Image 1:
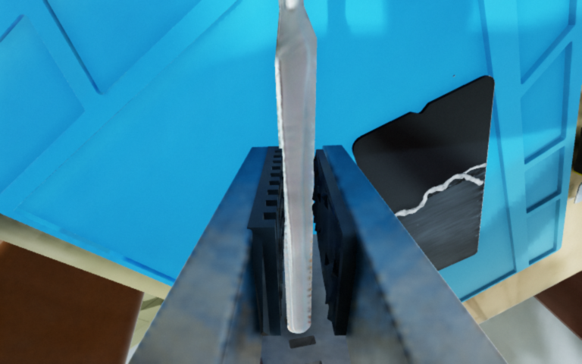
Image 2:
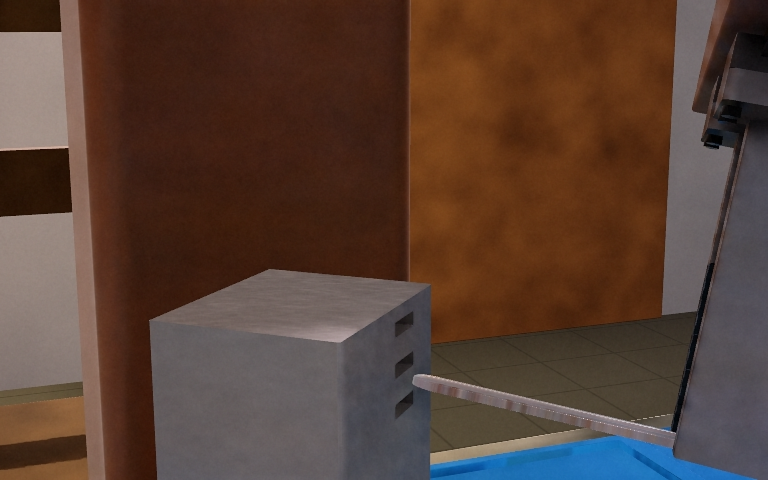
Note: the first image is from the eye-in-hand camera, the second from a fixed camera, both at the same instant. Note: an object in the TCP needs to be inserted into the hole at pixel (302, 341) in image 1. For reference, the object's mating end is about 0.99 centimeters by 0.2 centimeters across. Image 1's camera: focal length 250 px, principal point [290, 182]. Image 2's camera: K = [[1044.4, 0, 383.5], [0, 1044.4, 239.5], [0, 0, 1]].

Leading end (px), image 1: [298, 331]
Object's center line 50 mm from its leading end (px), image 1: [297, 238]
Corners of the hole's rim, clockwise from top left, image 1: [288, 339], [313, 335], [316, 343], [290, 348]
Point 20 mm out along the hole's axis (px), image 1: [310, 316]
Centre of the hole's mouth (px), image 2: [404, 364]
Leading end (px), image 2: [413, 378]
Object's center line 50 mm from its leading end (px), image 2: [630, 429]
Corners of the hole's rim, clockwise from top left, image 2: [395, 364], [413, 350], [413, 364], [395, 379]
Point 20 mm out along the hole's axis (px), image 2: [487, 375]
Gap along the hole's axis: 1.7 mm
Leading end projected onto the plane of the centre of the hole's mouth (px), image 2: [406, 377]
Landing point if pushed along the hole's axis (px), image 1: [297, 333]
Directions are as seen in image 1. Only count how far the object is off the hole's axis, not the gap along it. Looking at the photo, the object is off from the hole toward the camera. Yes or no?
No
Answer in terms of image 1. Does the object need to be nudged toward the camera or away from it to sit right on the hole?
Toward it
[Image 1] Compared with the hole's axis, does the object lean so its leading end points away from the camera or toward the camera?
Toward
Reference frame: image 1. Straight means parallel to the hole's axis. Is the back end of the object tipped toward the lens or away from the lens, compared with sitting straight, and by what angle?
Away from the lens, 4°
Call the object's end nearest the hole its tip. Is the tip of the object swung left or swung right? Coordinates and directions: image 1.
It's swung right.
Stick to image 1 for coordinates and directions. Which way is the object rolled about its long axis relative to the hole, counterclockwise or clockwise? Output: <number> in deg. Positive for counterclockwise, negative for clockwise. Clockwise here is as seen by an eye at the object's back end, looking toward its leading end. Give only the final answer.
-11
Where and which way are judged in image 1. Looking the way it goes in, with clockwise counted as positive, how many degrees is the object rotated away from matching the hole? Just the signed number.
+11
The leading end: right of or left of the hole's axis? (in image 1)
Left
